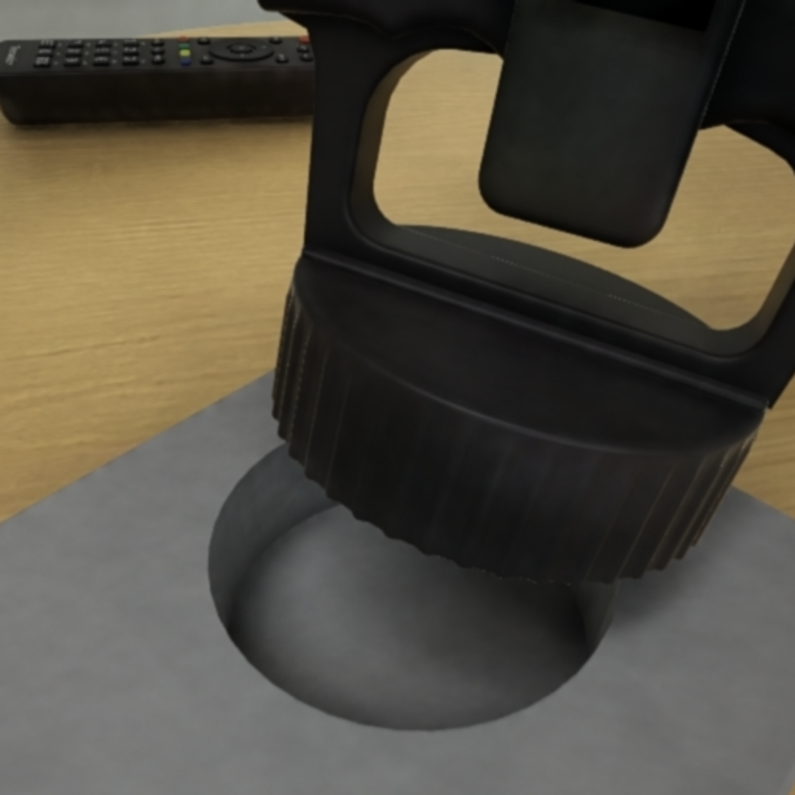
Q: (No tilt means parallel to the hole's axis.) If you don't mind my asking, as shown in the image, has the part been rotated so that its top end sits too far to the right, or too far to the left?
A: Its top end sits 9° too far to the right.
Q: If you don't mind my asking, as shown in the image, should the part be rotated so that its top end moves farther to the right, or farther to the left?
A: Its top end should move 9° farther to the left.
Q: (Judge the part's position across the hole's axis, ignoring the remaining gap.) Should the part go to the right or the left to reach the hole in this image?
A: The left
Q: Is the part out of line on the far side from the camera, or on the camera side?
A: On the far side from the camera, 4 mm.
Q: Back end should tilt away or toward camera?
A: toward
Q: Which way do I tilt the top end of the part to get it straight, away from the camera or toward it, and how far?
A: Toward the camera, 11 degrees
